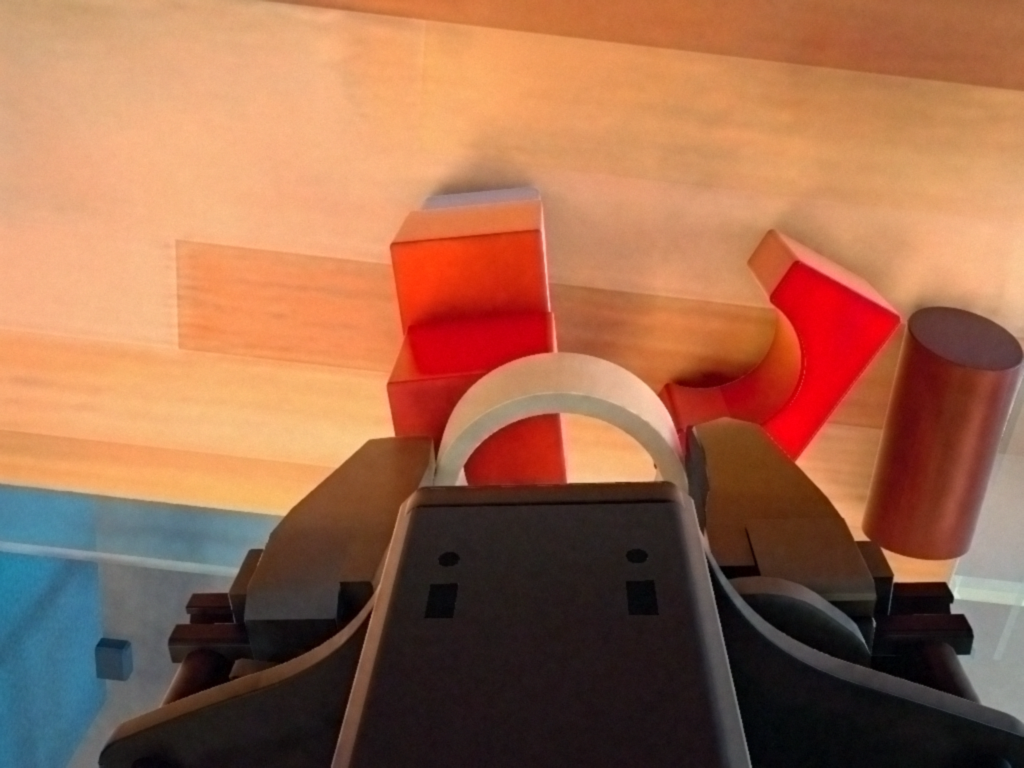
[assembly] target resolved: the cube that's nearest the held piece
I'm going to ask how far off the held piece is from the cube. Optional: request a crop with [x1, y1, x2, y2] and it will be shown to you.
[260, 158, 870, 768]
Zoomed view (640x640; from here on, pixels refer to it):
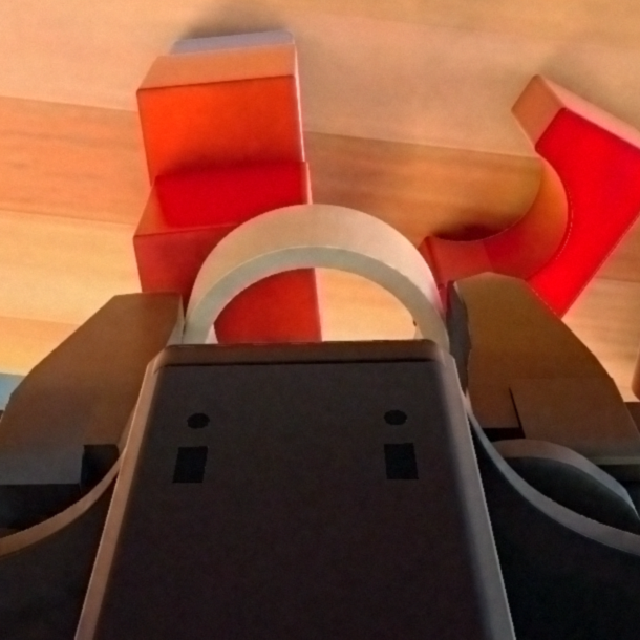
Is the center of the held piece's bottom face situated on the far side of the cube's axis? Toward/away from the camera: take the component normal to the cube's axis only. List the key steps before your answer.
Leading end at (314, 317), cube at (230, 308)
Gap along the axis ≈ 3.6 mm
Pushed straight on, it lands at (314, 307)
Its miss has a component of 6.7 px to the near side
Scale that way ≈ 5.32 px/mm
Offset = 6.7 / 5.32 = 1.3 mm
Answer: No
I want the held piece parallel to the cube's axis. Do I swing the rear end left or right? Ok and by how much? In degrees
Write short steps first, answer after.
Leading end at (314, 317)
10 mm back along its center line: (314, 349)
If it were straight, that would be at (315, 347)
The difference has a component of 0.4 px left
At about 6.47 px/mm, that's 0.4 / 6.47 = 0.1 mm
Its rear end leans asin(0.1 / 10) = 1° that way, so its leading end points right
Answer: 1° right
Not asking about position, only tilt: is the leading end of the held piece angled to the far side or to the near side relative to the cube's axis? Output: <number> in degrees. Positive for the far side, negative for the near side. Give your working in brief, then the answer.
If it were straight, the held piece would be seen about 28° from end-on
It's seen about 30° from end-on
Its rear end leans 30 - 28 = 2° to the far side, so its leading end points to the near side
Answer: -2
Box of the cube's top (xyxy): [129, 220, 326, 390]
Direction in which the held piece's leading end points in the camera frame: [0.04, -0.43, 0.90]
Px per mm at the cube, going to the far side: 5.3
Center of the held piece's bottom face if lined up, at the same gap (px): (229, 319)
